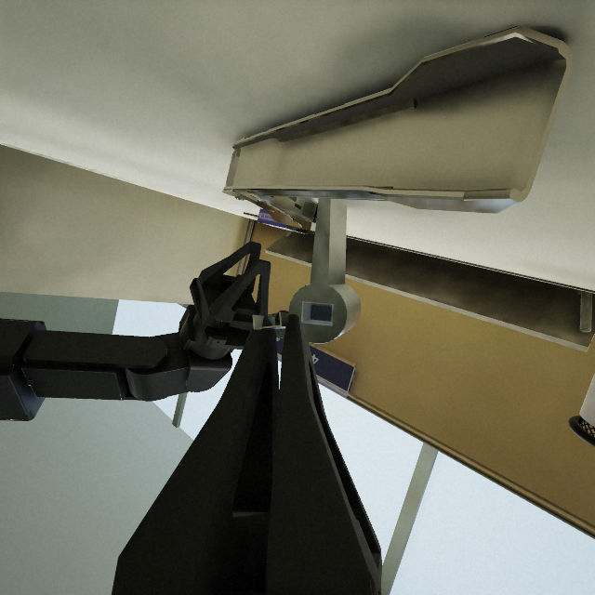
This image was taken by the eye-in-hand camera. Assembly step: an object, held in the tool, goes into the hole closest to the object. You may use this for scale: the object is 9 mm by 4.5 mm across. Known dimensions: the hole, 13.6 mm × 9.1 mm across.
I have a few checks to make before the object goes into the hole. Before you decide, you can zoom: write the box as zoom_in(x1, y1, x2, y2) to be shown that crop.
zoom_in(210, 230, 360, 380)
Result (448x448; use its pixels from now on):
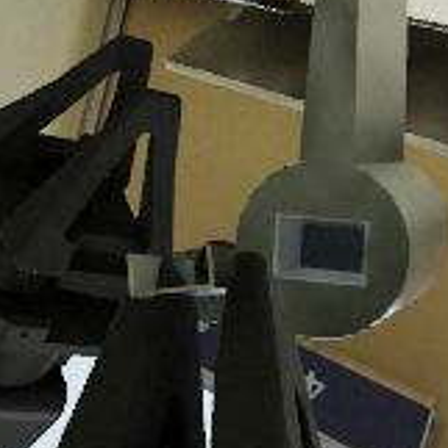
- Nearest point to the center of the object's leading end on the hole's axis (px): (239, 274)
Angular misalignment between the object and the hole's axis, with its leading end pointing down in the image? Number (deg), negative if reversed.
5
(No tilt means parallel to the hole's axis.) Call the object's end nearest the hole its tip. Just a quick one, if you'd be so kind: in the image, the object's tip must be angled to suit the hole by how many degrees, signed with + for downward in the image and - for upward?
-5°
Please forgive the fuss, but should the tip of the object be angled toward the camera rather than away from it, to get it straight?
Yes
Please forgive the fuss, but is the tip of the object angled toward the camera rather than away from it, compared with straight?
No
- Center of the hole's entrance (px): (320, 249)
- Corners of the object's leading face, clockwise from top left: (189, 260), (259, 253), (263, 289), (192, 296)
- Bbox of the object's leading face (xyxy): [189, 253, 263, 296]
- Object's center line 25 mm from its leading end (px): (170, 270)
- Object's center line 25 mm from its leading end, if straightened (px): (139, 301)
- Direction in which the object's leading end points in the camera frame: [0.20, 0.08, 0.98]
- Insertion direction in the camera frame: [0.33, -0.05, 0.94]
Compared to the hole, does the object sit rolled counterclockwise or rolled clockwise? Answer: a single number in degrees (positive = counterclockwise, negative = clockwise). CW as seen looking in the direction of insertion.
11
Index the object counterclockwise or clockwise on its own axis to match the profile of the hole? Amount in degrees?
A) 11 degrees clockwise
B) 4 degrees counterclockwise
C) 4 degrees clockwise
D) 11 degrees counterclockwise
A
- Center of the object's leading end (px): (225, 275)
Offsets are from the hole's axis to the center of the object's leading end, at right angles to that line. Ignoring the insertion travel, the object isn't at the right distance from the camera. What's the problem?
It's too far from the camera.
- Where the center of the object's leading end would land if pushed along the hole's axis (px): (309, 249)
